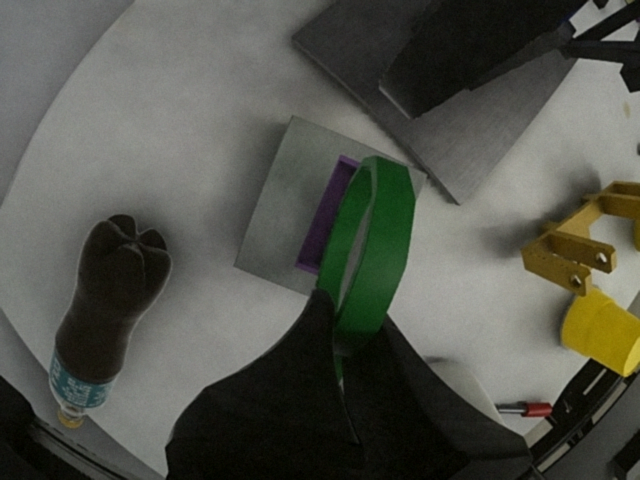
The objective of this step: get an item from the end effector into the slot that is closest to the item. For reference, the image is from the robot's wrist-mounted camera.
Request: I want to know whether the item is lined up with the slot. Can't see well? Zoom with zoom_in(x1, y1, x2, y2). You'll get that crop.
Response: zoom_in(210, 110, 460, 360)
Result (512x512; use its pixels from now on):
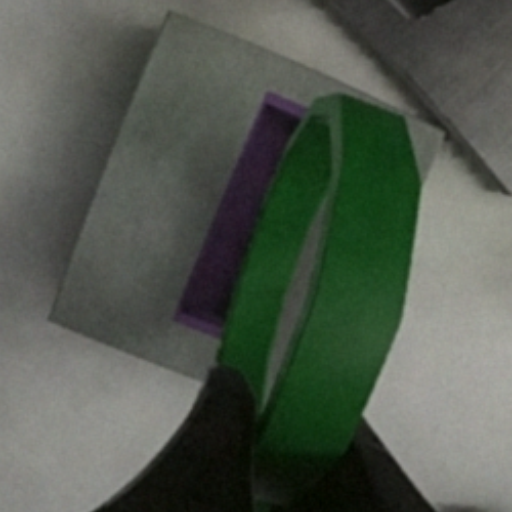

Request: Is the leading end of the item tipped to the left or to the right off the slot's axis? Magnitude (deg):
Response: 0.8° left

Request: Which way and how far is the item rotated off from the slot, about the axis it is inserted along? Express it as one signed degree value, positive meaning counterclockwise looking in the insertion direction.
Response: +4.9°

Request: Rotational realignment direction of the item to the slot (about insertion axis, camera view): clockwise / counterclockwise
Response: clockwise

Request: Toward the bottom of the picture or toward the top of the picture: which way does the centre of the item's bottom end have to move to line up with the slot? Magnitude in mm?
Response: 6.1 mm up

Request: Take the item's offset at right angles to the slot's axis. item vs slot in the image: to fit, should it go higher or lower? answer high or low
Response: high

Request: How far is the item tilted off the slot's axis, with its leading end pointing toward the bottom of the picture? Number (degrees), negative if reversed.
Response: -2.8

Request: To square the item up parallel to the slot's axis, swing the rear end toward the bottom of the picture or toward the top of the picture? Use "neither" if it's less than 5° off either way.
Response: neither

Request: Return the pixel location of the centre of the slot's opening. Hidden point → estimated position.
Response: x=252, y=221

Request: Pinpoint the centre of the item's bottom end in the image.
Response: x=270, y=253

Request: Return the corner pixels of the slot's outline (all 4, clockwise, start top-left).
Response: x=265, y=102, x=326, y=129, x=238, y=334, x=178, y=311

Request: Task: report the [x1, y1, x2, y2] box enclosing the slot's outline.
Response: [178, 102, 326, 334]

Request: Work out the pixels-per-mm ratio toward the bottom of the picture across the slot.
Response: 3.8

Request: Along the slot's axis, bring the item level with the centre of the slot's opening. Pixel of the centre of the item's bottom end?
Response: x=265, y=244
